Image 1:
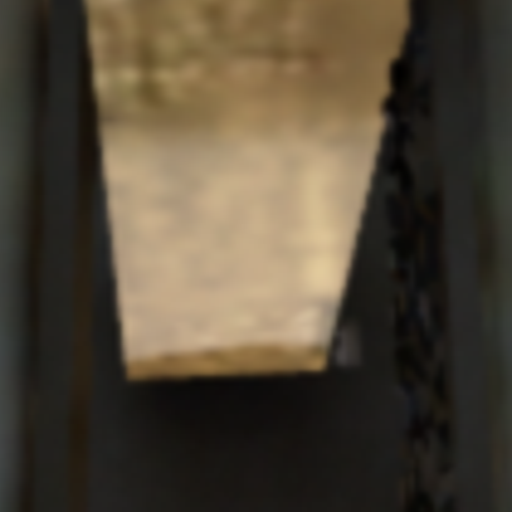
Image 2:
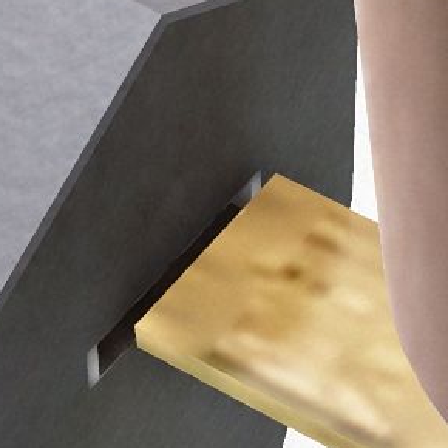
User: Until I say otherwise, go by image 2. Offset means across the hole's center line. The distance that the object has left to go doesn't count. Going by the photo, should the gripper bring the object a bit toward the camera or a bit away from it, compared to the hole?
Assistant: A bit away from the camera, 1 mm.
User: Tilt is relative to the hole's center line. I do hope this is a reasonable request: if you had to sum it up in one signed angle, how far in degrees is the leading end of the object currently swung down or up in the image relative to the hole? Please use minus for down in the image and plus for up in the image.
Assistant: -2°
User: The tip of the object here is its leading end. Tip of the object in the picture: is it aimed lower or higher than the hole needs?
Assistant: lower
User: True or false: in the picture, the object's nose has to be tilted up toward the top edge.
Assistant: True
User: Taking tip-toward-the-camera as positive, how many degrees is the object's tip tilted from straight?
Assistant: -3 degrees
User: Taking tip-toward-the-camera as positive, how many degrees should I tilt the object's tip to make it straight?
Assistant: 3 degrees
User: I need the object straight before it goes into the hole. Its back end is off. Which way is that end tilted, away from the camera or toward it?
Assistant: Toward the camera.
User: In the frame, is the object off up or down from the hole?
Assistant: up
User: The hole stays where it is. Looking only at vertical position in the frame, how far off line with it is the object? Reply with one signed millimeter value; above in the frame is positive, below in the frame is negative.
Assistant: +3 mm
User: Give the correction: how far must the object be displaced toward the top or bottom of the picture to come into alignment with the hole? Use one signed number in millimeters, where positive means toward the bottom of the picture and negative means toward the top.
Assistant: +3 mm
